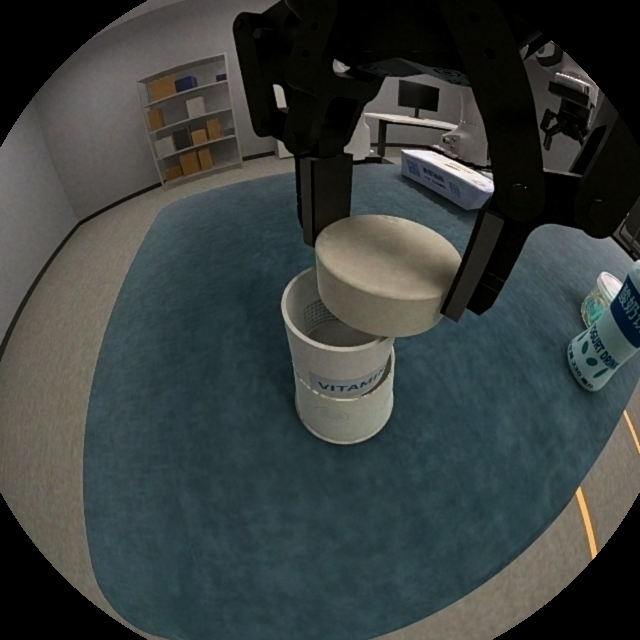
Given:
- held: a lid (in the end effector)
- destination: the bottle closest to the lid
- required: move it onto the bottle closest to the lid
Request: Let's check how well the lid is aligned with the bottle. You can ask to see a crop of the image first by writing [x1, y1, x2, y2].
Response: [210, 150, 490, 430]
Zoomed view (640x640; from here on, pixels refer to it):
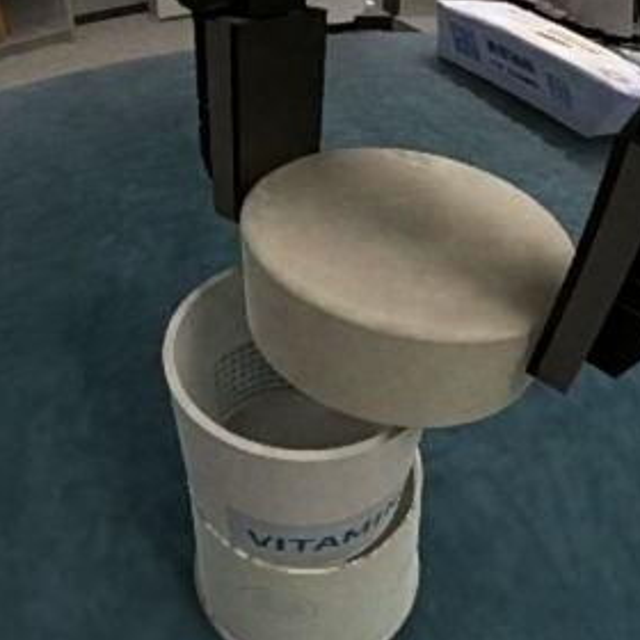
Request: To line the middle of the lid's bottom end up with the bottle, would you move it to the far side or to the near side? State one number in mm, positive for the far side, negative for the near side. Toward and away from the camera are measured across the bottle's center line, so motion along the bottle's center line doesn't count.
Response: -8
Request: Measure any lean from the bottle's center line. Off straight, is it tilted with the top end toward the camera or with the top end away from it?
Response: Top away
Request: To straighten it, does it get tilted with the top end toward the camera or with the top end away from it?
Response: Top toward
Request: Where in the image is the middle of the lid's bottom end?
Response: (397, 310)
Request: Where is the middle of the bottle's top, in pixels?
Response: (303, 340)
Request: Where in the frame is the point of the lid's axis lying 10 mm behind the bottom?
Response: (406, 264)
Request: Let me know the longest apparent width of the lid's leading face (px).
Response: 298
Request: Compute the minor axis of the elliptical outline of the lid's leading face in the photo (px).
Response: 192
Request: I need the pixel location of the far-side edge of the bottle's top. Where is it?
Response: (320, 255)
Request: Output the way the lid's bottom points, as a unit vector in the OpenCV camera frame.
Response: [0.01, 0.67, 0.74]
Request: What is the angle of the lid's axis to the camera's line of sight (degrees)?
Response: 51
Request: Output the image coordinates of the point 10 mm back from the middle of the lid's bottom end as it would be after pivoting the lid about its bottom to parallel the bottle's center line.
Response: (406, 265)
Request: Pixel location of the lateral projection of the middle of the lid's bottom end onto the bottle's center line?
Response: (304, 327)
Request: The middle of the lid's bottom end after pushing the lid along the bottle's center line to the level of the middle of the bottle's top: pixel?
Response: (395, 322)
